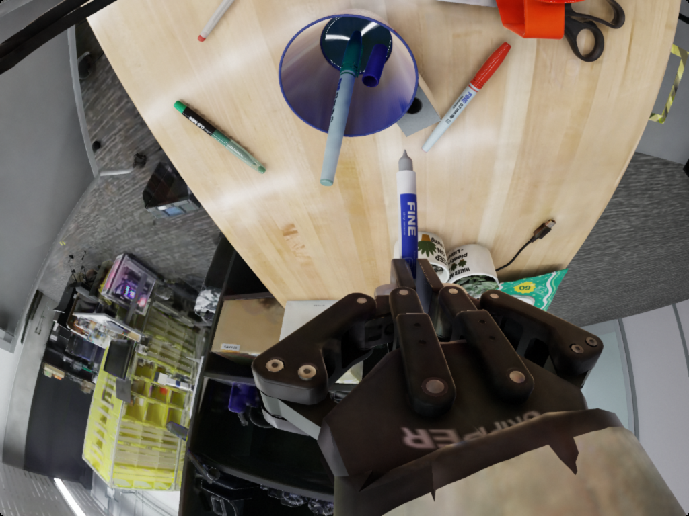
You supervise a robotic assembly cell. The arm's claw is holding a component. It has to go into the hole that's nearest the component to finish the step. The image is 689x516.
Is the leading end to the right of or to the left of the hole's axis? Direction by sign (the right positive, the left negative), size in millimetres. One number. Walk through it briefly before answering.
Leading end at [404, 149], hole at [412, 105]
Gap along the axis ≈ 58.9 mm
Pushed straight in, it lands at [399, 106]
Its miss has a component of 12.4 px to the left
Scale that way ≈ 1.32 px/mm
Offset = 12.4 / 1.32 = 9.4 mm
=> -9.4
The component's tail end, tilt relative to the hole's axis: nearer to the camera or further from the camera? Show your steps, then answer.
If it were straight, the component would be seen about 35° from end-on
It's seen about 69° from end-on
Its tail end leans 69 - 35 = 34° further from the camera, so its leading end points nearer to the camera
=> further
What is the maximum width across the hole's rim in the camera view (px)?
18 px
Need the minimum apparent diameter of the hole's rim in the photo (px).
16 px
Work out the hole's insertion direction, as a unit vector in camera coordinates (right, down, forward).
[0.09, -0.83, 0.55]
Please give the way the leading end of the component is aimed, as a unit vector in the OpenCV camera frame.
[0.00, -1.00, 0.00]
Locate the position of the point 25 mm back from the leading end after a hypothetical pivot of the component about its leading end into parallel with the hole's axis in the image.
[407, 176]
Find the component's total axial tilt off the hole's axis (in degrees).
34°
